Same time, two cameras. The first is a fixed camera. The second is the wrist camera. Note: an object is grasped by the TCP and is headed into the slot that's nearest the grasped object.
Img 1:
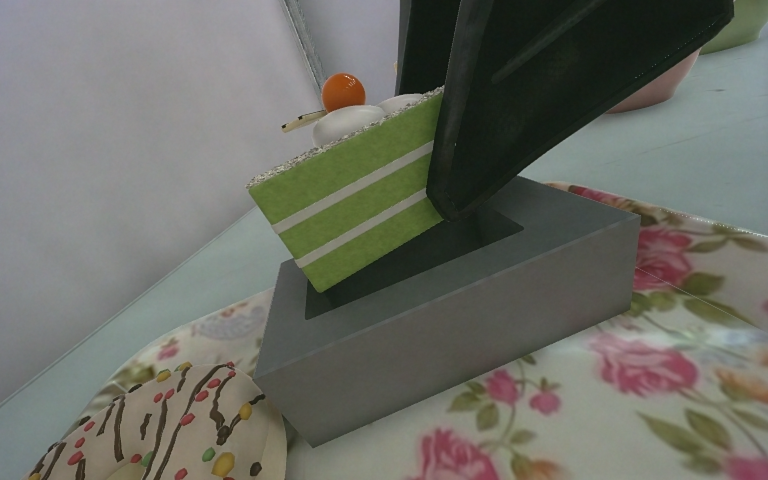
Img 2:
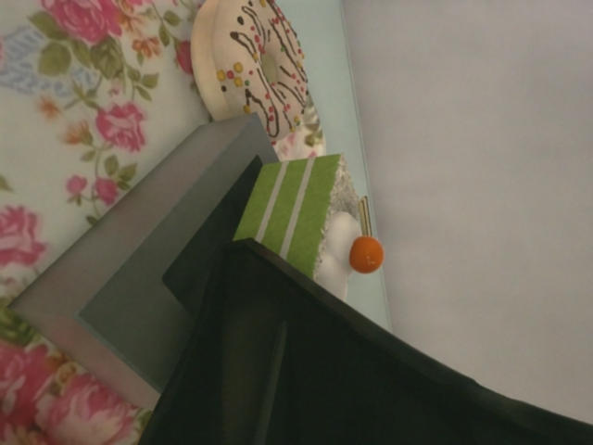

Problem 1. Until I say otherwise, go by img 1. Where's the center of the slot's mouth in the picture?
(402, 248)
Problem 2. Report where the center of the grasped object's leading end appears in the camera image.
(398, 225)
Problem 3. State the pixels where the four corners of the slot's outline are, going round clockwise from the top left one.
(308, 264), (472, 197), (527, 228), (304, 321)
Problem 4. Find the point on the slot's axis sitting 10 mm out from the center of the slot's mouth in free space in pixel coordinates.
(393, 222)
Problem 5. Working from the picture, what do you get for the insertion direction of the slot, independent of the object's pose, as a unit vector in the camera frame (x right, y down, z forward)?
[0.32, 0.83, 0.46]
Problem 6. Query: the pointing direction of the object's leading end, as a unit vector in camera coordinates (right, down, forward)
[0.40, 0.83, 0.40]
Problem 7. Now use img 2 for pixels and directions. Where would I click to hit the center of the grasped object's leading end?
(254, 252)
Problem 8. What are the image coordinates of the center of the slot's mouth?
(237, 238)
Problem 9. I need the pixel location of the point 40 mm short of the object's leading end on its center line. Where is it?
(363, 250)
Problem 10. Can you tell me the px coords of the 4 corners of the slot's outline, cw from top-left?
(257, 153), (287, 213), (213, 342), (159, 279)
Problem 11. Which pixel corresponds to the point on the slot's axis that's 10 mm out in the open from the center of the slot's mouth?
(259, 238)
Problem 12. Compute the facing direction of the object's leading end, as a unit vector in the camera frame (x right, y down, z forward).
[-0.91, 0.04, 0.41]
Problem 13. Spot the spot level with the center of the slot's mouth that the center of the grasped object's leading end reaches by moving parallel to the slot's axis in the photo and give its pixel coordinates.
(241, 252)
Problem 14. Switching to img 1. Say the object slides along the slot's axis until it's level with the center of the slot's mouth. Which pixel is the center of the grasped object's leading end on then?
(403, 240)
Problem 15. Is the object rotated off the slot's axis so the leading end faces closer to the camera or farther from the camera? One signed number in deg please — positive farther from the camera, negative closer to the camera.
-4
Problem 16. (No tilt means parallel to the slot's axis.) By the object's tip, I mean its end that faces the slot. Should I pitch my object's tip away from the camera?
Yes.
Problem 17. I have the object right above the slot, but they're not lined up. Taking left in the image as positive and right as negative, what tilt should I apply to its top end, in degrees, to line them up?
-5°
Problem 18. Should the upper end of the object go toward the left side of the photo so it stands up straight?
No
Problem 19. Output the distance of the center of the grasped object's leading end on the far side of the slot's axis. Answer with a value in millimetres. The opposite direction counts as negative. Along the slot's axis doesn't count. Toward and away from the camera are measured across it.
5
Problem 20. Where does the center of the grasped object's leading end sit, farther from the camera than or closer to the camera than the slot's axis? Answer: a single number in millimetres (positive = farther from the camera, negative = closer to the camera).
5
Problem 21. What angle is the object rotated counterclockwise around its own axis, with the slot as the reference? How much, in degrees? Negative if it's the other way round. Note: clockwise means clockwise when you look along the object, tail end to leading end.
10
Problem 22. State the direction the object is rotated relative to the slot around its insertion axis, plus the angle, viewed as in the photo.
counterclockwise, 10°
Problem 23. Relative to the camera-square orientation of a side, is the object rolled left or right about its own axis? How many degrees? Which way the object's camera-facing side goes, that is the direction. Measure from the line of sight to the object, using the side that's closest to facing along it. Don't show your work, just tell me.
right, 15°
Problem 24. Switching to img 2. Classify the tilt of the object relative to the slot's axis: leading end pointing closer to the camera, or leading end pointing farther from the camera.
closer
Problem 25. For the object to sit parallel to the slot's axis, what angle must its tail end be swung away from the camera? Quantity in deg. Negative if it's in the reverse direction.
-6
